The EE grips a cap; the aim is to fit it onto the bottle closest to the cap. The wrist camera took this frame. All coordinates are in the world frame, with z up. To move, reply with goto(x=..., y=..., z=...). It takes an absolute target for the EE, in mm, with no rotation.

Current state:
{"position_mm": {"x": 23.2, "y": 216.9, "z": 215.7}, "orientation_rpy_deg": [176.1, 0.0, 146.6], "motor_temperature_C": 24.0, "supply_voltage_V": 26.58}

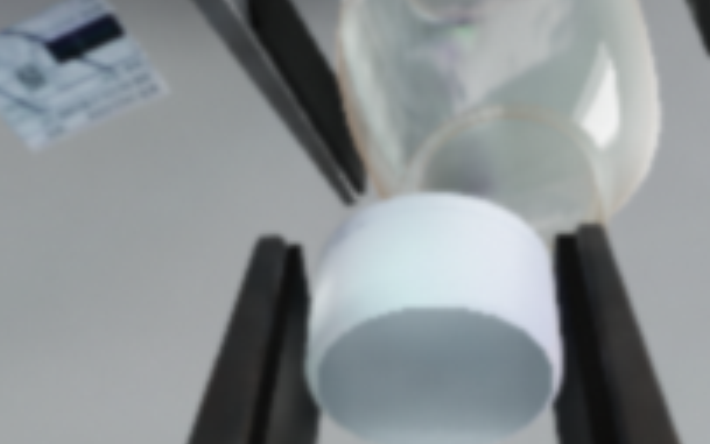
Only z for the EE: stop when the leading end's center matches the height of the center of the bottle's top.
goto(x=23.2, y=216.9, z=206.3)
